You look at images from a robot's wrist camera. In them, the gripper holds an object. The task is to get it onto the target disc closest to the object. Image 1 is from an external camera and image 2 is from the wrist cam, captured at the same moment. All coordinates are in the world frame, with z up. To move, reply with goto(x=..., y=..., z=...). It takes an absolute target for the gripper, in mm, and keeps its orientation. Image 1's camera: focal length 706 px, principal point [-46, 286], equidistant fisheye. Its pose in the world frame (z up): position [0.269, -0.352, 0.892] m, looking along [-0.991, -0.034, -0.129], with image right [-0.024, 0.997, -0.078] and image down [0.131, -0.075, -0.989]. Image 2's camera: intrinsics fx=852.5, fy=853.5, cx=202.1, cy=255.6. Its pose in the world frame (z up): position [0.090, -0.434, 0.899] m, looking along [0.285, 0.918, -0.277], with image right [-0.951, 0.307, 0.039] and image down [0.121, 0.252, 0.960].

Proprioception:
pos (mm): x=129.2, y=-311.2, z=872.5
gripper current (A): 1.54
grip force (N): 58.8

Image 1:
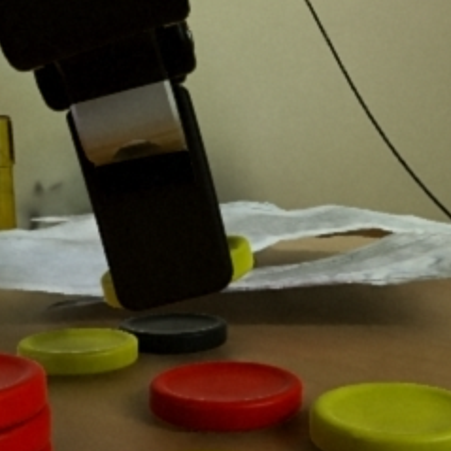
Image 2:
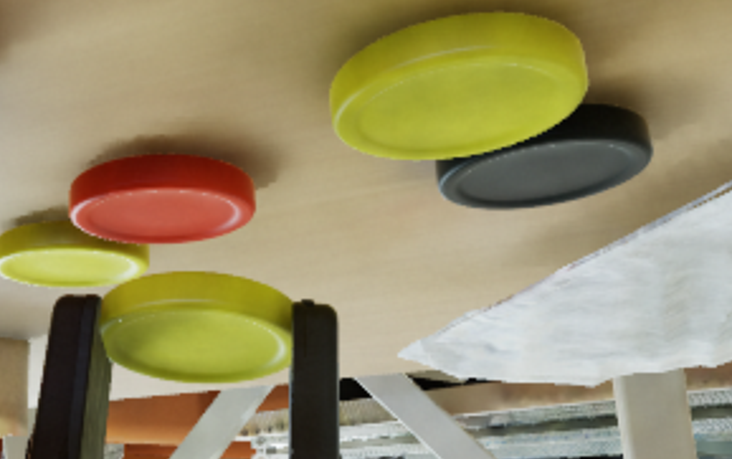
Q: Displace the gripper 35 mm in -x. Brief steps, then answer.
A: Now at x=129.2, y=-311.2, z=872.5
Move by x=-35.0, y=0.0, z=0.0
x: 129.2 - 35.0 = 94.2
y: -311.2 + 0.0 = -311.2
z: 872.5 + 0.0 = 872.5
=> goto(x=94.2, y=-311.2, z=872.5)
